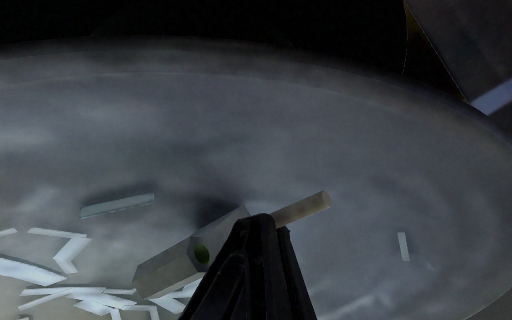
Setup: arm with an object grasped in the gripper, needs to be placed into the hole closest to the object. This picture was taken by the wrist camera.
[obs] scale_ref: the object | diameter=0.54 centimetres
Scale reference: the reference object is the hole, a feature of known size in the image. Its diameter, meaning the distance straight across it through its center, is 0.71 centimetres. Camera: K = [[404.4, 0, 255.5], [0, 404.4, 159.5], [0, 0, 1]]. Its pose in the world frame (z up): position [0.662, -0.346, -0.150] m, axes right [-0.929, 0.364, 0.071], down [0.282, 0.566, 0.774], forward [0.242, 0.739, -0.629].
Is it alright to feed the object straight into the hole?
Not yet. Tilt the object's rear end 3 deg toward the top of the picture, pivoting on its leading end. Shift the object 3.2 mm toward the viewer. Then slide it straight in.
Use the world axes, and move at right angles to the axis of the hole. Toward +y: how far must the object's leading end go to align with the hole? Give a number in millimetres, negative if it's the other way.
-2.4
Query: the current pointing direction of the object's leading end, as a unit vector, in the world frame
[0.95, 0.32, -0.05]
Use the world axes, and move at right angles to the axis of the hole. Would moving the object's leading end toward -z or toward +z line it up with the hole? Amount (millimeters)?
+z, 1.9 mm
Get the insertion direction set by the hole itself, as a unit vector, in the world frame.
[0.94, 0.35, 0.00]
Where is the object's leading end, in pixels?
(232, 238)
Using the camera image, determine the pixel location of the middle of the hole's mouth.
(202, 254)
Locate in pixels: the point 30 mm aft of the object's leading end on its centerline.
(306, 207)
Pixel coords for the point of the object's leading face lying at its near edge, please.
(228, 240)
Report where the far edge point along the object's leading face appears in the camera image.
(237, 236)
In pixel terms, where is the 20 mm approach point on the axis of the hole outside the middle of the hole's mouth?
(243, 232)
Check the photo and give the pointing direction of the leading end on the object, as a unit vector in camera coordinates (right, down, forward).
[-0.77, 0.41, 0.49]
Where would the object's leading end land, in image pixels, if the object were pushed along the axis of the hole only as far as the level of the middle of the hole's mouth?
(207, 251)
